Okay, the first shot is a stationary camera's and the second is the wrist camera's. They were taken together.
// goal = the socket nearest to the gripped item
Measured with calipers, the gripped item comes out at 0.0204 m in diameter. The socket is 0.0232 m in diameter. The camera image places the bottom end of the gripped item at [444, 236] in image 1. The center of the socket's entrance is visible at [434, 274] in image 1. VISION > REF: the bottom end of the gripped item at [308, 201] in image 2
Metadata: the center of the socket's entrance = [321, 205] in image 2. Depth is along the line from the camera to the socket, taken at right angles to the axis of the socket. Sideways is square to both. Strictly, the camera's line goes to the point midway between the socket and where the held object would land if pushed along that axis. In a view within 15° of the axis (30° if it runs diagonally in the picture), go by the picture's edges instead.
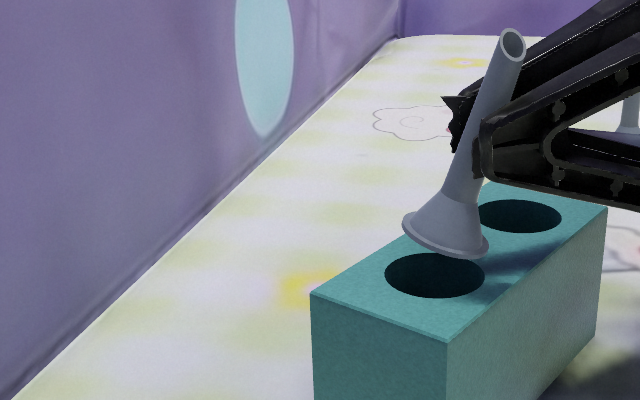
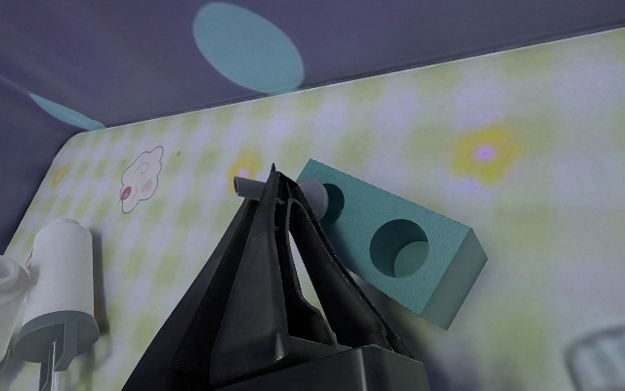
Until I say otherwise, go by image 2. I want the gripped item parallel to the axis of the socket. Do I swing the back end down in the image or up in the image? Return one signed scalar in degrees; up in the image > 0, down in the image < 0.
13
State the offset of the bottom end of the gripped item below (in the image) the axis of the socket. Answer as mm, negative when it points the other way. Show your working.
Leading end at [308, 201], socket at [321, 205]
Gap along the axis ≈ 10.2 mm
Pushed straight in, it lands at [319, 210]
Its miss has a component of 4.7 px down in the image
Scale that way ≈ 2.17 px/mm
Offset = 4.7 / 2.17 = 2.2 mm
Final answer: 2.2
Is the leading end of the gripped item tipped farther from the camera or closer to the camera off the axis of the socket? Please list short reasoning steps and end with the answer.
Leading end at [308, 201]
30 mm back along its center line: [265, 192]
If it were straight, that would be at [266, 170]
The difference has a component of 10.2 px closer to the camera
At about 1.81 px/mm, that's 10.2 / 1.81 = 5.6 mm
Its back end leans asin(5.6 / 30) = 11° that way, so its leading end points farther from the camera
Final answer: farther
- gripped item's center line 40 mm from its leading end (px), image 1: [503, 70]
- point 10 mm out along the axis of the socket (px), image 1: [435, 235]
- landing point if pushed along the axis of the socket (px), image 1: [443, 276]
